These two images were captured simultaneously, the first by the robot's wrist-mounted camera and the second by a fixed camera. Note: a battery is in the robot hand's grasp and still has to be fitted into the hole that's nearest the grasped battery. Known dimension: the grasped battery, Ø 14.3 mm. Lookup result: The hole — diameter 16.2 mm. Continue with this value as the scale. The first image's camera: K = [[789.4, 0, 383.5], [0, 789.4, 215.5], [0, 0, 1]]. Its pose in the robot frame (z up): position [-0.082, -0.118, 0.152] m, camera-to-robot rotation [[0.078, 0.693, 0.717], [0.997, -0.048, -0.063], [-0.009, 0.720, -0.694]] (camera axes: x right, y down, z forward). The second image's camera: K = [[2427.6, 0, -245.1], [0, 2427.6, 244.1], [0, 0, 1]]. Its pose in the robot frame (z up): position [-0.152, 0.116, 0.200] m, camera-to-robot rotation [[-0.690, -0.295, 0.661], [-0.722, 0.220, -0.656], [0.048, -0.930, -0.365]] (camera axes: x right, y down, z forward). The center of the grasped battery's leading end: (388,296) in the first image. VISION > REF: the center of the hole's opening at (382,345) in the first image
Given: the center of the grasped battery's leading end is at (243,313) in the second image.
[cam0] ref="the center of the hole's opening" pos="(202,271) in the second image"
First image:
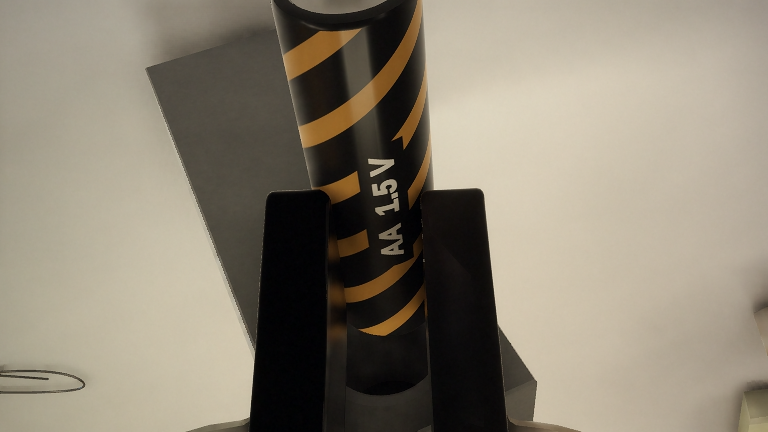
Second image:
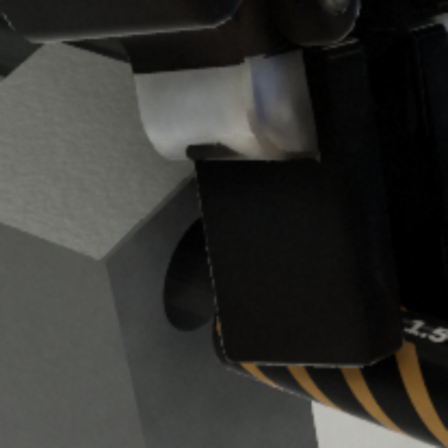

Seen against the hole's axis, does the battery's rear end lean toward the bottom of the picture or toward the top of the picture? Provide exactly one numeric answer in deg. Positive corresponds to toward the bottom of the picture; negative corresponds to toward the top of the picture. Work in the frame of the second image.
-1
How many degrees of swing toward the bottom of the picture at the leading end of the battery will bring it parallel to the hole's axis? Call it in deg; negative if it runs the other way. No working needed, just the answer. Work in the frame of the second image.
-1
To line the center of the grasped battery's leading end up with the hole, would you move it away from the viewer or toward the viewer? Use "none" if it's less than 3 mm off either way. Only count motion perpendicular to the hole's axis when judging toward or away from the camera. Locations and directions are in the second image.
none
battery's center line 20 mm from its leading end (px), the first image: (374,194)
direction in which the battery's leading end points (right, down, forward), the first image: [0.09, 0.68, 0.73]
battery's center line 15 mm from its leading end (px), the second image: (346,350)
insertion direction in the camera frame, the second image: [-0.69, -0.29, 0.66]
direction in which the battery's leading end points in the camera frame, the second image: [-0.70, -0.28, 0.66]
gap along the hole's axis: 8 mm
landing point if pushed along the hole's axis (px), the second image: (193,294)
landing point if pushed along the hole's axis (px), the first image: (392,329)
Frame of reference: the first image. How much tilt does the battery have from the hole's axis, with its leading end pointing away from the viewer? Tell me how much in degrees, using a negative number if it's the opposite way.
1
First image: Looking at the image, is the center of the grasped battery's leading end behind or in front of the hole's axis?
behind
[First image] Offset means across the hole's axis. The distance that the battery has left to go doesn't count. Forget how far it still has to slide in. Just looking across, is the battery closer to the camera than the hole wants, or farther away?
farther away
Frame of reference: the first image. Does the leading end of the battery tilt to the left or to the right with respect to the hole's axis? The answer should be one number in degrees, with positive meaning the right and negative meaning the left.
1
